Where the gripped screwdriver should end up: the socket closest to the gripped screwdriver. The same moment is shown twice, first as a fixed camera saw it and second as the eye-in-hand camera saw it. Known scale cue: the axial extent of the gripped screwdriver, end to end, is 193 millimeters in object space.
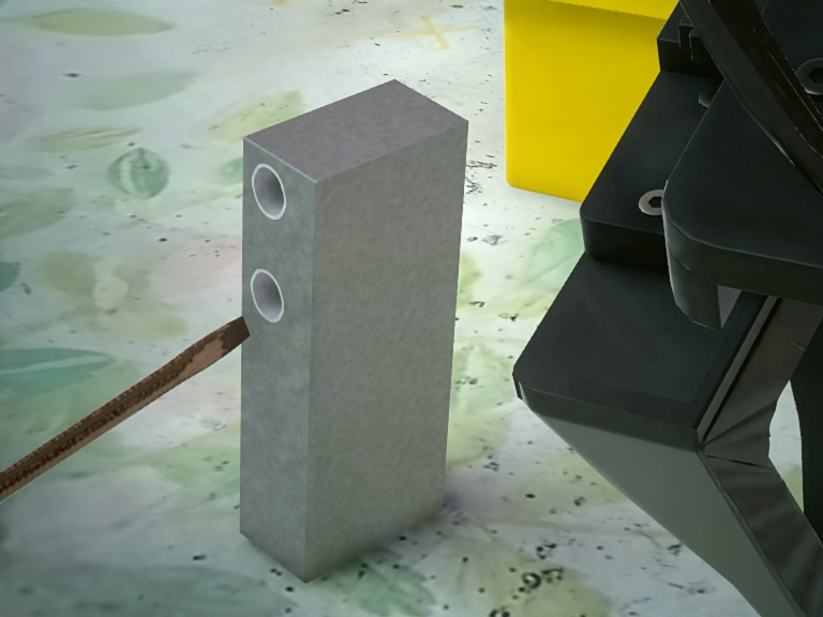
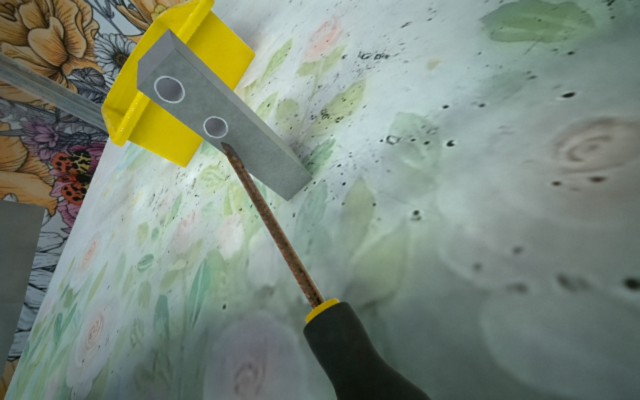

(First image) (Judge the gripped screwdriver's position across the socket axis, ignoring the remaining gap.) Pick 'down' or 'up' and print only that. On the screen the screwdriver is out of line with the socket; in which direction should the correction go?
up
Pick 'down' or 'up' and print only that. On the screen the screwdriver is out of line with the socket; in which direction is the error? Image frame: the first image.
down
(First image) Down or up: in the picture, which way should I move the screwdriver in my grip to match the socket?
up
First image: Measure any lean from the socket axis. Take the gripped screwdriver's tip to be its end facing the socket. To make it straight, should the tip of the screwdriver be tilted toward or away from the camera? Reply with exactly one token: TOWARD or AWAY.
AWAY
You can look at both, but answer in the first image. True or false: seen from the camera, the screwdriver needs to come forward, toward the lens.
True
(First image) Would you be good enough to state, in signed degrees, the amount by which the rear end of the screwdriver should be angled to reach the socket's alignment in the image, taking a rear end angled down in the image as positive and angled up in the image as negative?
-9°
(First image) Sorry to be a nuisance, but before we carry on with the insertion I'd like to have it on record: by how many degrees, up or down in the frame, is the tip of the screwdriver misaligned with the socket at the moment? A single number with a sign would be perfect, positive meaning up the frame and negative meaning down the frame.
+9°
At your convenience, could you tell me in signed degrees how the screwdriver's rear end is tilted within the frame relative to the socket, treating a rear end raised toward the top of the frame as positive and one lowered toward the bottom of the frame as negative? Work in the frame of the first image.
-9°
